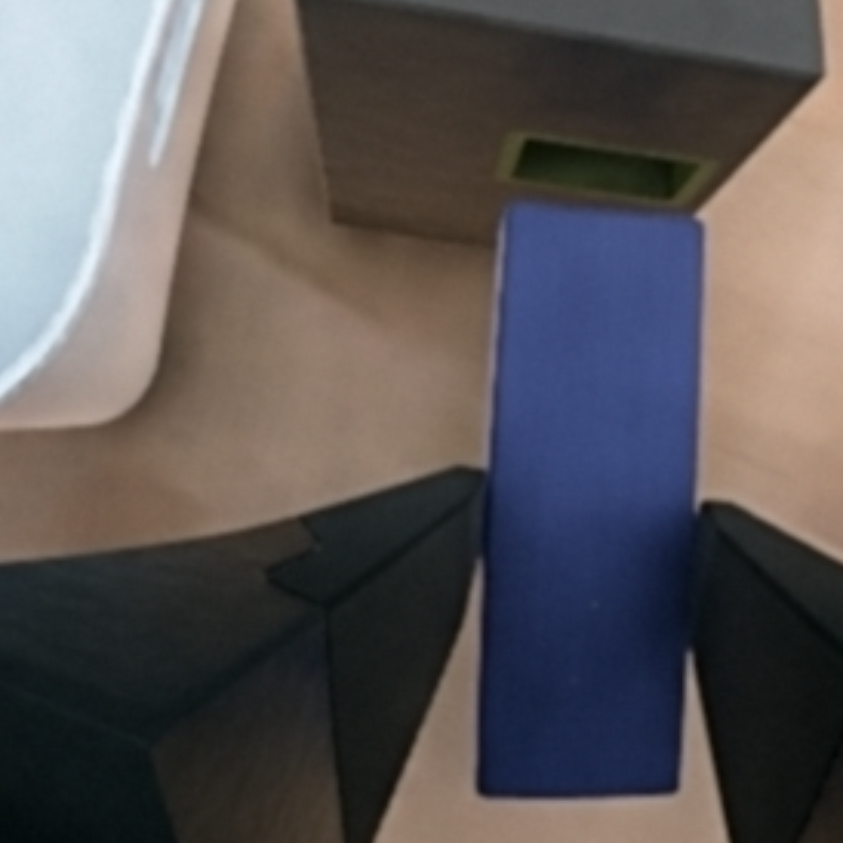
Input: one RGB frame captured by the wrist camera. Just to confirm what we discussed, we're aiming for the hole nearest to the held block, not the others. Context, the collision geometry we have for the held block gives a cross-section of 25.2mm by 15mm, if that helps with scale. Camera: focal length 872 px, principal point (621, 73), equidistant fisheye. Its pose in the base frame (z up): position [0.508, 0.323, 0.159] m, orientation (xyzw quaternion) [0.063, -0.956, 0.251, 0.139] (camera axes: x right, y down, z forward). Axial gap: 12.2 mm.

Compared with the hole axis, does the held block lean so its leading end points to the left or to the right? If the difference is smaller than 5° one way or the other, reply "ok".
ok
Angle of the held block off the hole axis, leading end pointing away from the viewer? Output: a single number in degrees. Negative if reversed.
-8
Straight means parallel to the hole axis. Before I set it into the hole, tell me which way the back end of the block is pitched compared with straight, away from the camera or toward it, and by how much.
Away from the camera by 8°
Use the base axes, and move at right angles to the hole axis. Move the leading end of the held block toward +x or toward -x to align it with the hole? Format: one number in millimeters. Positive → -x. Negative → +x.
3.2
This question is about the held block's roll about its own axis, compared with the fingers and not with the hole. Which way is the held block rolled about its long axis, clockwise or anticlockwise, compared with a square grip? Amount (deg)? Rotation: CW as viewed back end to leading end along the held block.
Clockwise, 9°
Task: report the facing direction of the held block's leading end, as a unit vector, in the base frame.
[0.05, -0.99, 0.14]
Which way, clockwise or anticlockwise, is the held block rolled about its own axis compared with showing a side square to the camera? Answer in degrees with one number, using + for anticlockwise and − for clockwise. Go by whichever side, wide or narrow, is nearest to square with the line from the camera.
-9
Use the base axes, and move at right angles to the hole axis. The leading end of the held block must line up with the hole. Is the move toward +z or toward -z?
-z
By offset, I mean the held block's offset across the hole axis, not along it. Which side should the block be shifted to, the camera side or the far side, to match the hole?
The far side, 12.1 mm.
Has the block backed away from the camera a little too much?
No
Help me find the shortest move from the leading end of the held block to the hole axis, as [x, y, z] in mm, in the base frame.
[-3.2, 0.0, -11.7]
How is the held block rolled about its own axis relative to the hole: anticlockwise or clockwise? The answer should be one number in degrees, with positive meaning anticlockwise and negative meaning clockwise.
3
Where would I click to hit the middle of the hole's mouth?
(603, 171)
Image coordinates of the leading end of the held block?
(599, 220)
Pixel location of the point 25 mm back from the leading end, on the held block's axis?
(589, 410)
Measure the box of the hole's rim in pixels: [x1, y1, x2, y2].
[510, 137, 702, 201]
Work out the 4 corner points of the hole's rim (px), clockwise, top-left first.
(525, 137), (702, 163), (671, 201), (510, 178)
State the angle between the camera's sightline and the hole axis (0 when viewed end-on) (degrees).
67°
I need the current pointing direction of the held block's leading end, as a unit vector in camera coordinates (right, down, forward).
[0.05, -0.93, 0.37]
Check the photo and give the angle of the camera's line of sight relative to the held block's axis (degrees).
78°
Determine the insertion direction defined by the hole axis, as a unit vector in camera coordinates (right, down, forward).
[0.05, -0.87, 0.50]
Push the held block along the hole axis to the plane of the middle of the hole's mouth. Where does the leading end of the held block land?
(604, 137)
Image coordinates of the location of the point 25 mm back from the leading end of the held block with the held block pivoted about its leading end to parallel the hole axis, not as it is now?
(587, 409)
